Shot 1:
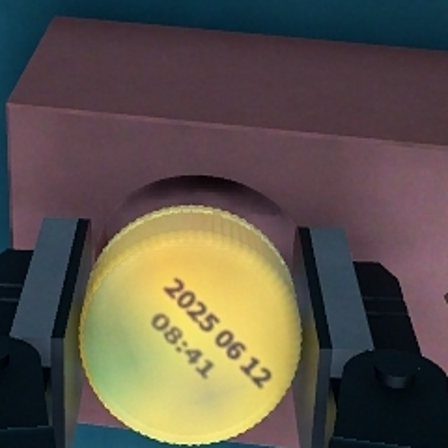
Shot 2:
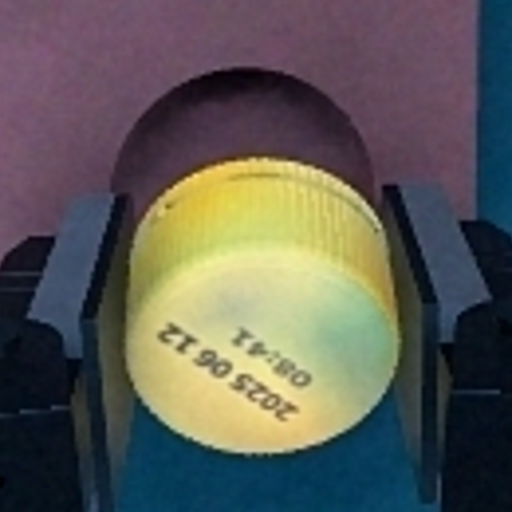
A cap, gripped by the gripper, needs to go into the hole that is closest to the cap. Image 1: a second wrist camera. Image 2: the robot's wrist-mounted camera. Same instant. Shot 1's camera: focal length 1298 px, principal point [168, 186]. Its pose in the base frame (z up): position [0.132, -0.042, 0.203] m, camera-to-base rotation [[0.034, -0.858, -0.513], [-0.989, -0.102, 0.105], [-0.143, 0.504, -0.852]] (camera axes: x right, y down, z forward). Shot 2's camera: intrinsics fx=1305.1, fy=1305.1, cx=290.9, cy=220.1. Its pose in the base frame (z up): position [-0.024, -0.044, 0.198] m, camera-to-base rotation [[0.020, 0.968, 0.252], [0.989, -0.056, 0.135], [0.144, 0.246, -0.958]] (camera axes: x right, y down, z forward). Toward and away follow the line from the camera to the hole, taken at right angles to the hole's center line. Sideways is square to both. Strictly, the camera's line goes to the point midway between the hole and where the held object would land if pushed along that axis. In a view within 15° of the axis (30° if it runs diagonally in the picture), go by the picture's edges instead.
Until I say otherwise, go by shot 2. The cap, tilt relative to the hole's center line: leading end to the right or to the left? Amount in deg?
13.2° right
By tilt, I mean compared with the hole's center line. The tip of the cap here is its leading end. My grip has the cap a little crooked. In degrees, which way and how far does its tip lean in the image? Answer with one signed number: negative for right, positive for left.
-13.2°
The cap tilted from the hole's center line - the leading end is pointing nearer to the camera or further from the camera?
nearer
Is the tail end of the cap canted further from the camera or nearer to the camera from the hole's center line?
further
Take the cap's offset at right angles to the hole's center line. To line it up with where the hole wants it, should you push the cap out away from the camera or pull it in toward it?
Pull in
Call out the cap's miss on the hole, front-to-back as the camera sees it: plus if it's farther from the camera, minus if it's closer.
+4.0 mm
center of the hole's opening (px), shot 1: [202, 269]
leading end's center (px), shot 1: [190, 308]
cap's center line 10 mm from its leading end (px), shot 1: [190, 327]
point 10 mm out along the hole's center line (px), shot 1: [194, 306]
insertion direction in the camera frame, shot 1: [0.14, -0.50, 0.85]
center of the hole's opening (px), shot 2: [244, 200]
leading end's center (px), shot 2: [260, 267]
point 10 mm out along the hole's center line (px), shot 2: [253, 219]
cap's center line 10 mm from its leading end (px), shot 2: [261, 321]
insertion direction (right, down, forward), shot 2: [-0.14, -0.25, 0.96]
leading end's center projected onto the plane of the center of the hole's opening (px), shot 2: [245, 232]
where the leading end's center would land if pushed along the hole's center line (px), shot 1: [203, 247]
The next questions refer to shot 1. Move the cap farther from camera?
Yes
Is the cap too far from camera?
No
